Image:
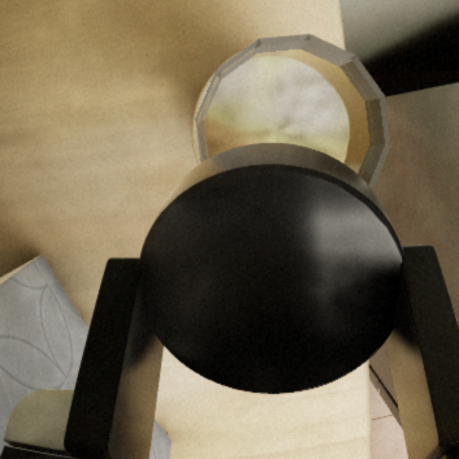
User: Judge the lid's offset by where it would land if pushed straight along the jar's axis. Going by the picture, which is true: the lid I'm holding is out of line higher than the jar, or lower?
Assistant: lower
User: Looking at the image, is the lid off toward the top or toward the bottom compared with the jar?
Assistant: It's off toward the bottom of the image.
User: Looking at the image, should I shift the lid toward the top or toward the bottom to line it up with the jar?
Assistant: Shift it toward the top of the image.
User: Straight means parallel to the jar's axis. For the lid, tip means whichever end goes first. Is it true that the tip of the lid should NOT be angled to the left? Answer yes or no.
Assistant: no
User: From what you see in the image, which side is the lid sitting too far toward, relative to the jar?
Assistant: The left
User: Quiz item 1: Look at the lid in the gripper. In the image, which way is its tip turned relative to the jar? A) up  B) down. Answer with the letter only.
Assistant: A
